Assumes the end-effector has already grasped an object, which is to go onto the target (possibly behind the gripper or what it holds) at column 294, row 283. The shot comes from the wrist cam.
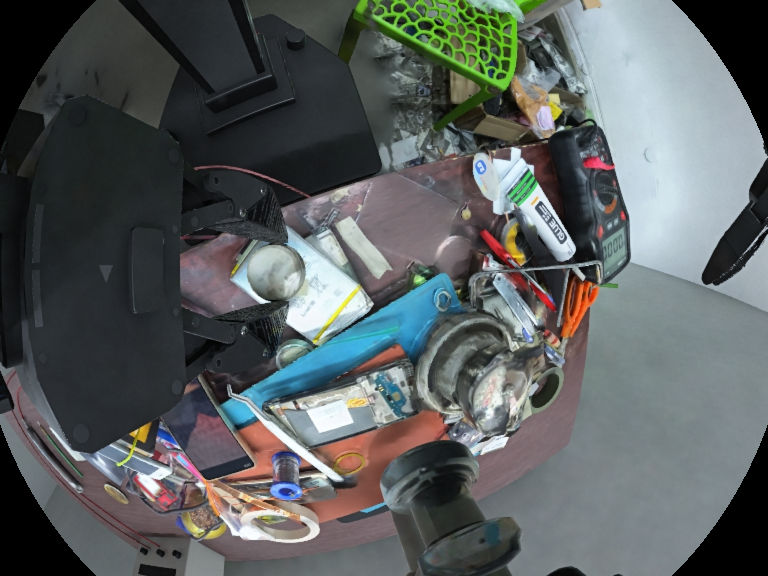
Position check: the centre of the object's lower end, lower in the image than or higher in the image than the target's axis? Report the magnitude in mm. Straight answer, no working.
15 mm higher

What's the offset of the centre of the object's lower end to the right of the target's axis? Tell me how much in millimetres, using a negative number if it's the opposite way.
-9

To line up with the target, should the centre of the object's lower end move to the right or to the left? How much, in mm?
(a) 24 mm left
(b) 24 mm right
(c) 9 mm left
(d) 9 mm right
d

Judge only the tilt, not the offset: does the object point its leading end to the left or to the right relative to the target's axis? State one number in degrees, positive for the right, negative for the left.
-1.4

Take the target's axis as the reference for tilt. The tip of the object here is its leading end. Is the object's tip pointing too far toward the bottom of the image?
Yes

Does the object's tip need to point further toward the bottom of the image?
No

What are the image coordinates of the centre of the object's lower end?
(277, 272)

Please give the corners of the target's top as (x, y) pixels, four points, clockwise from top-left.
(276, 215), (361, 286), (312, 342), (228, 279)

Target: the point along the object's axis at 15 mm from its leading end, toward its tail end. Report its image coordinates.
(275, 272)

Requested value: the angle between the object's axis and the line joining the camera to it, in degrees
7.1

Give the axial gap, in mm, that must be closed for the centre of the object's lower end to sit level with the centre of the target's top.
Unclear from this far: about 19 to 44 mm. A closer look would help.

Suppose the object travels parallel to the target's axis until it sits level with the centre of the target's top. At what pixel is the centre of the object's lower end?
(281, 265)

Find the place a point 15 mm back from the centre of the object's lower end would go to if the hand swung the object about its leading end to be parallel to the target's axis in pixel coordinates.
(274, 277)

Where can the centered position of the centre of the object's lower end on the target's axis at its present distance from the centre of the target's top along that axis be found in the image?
(291, 291)
